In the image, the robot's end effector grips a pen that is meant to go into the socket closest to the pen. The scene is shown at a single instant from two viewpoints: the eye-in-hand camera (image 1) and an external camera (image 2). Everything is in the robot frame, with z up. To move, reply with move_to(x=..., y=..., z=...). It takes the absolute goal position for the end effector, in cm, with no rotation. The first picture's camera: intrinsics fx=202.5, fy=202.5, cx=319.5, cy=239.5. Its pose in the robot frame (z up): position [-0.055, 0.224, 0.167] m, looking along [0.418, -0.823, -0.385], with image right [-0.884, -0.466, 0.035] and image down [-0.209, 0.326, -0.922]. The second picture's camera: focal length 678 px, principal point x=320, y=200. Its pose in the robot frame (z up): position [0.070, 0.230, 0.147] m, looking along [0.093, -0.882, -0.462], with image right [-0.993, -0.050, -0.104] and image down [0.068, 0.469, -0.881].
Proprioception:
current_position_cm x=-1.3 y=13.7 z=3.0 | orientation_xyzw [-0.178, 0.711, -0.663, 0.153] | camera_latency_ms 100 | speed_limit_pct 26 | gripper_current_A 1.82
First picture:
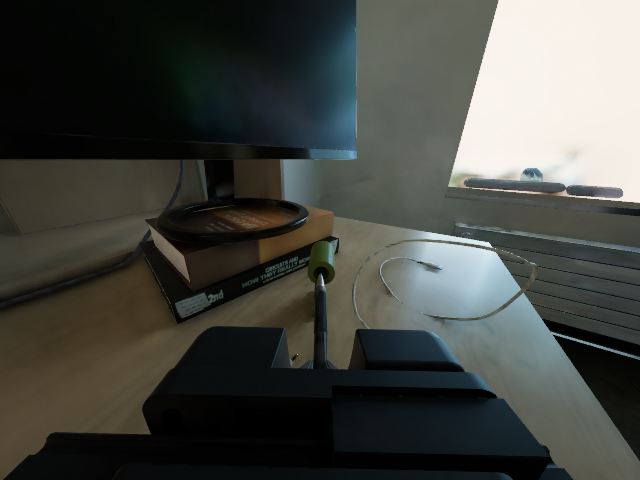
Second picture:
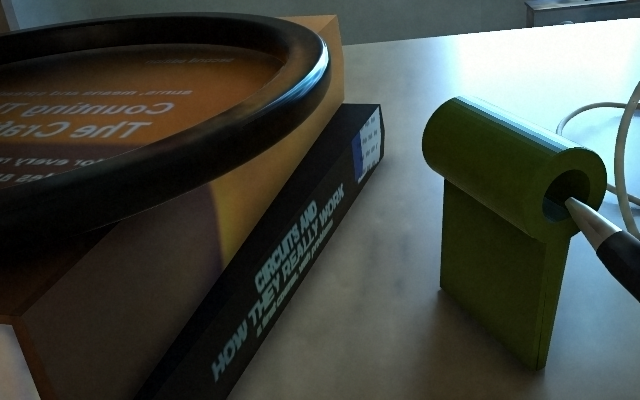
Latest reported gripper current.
1.82 A
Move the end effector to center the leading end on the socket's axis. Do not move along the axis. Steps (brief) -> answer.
Now at x=-1.3 y=13.7 z=3.0
Move by x=-0.1 y=0.0 z=0.0
x: -1.3 - 0.1 = -1.4
y: 13.7 + 0.0 = 13.7
z: 3.0 + 0.0 = 3.0
So: move_to(x=-1.4, y=13.7, z=3.0)
